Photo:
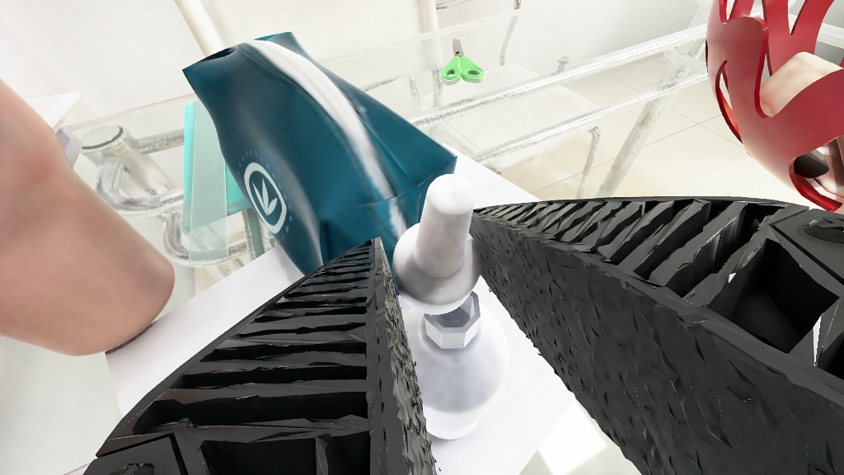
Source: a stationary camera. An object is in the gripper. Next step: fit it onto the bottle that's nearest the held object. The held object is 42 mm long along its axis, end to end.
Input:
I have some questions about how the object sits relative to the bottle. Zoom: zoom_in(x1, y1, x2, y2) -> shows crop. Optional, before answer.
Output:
zoom_in(240, 65, 650, 475)
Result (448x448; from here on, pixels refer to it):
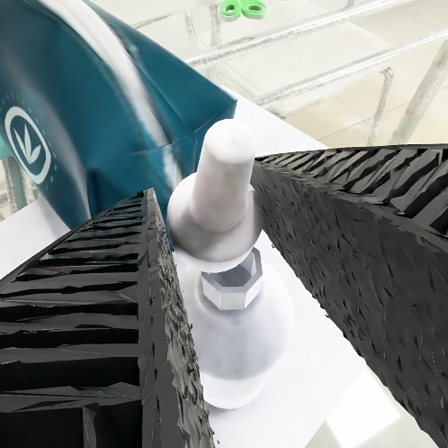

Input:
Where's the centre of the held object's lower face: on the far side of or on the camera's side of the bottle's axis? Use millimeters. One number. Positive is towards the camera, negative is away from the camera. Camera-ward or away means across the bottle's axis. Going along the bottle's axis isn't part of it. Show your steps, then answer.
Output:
Bottom at (211, 230), bottle at (231, 263)
Gap along the axis ≈ 5.3 mm
Pushed straight on, it lands at (212, 241)
Its miss has a component of 22.1 px away from the camera
Scale that way ≈ 3.87 px/mm
Offset = 22.1 / 3.87 = 5.7 mm
Answer: -5.7

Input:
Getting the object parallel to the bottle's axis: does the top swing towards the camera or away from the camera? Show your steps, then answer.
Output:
If it were straight, the object would be seen about 30° from end-on
It's seen about 15° from end-on
Its top leans 30 - 15 = 15° towards the camera, so its bottom points away from the camera
Answer: away
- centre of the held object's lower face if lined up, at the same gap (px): (231, 253)
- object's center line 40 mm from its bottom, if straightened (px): (204, 80)
